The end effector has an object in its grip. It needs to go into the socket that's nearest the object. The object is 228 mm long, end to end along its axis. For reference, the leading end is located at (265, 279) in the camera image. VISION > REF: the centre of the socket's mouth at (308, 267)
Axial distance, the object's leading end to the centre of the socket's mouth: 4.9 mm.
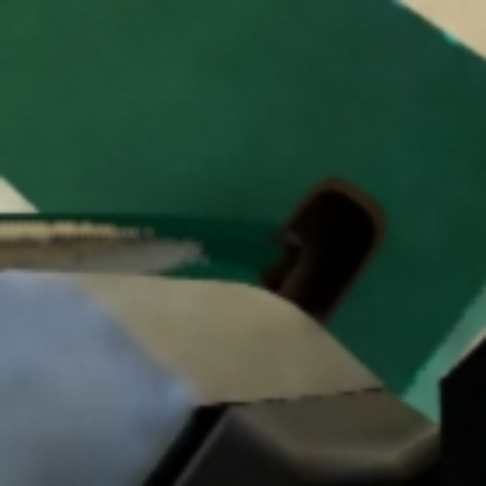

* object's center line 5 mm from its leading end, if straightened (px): (249, 276)
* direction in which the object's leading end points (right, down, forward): [0.43, 0.18, 0.88]
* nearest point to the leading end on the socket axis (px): (294, 264)
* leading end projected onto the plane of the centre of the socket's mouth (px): (279, 282)

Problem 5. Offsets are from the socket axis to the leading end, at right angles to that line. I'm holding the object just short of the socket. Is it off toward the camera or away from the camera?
It's off away from the camera.

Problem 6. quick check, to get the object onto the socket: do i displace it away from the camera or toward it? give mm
toward the camera, 3.3 mm
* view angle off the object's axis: 21.9°
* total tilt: 4.4°
